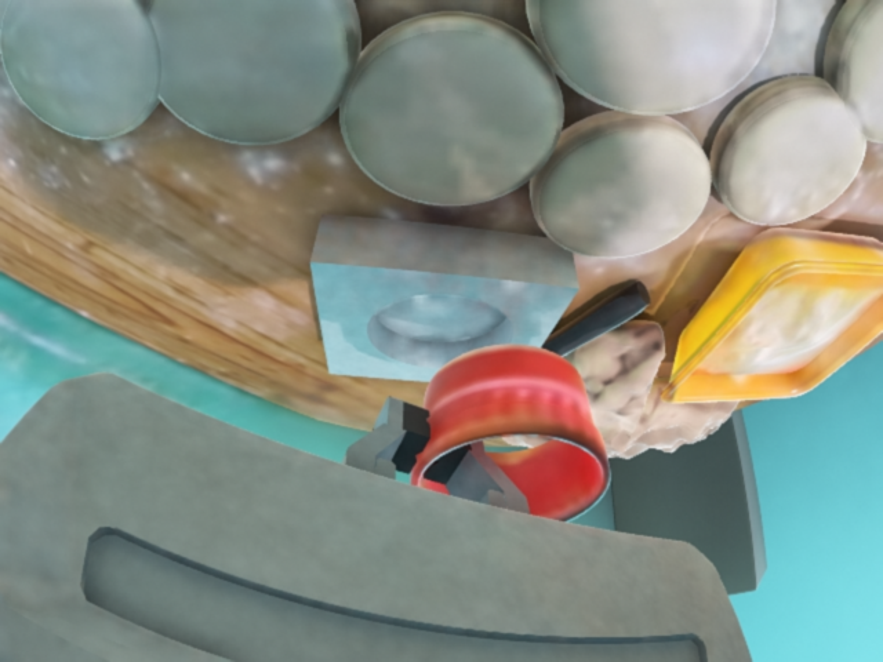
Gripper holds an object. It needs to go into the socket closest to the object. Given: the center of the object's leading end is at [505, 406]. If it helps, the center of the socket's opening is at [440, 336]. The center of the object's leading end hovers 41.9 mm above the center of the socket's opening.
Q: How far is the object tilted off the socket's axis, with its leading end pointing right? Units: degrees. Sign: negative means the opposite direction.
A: 0

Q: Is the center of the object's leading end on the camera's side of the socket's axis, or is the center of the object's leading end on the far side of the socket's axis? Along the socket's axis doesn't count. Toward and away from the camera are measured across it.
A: camera's side

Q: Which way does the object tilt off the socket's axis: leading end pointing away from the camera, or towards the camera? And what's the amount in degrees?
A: away, 21°

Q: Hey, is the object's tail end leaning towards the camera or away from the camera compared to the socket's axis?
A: towards

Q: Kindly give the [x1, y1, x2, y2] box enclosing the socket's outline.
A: [366, 294, 513, 368]

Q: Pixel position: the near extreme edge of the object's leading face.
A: [509, 343]

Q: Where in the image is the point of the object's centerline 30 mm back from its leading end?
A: [509, 467]

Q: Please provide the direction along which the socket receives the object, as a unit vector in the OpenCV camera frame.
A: [0.02, -0.86, 0.51]

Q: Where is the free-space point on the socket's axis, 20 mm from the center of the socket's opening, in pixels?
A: [439, 374]

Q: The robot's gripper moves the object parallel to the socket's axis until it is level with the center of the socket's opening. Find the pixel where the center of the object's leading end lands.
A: [500, 317]

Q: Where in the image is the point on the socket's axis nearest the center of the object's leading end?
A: [438, 419]

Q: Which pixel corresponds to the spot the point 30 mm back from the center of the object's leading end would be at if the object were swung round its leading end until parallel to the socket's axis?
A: [508, 479]
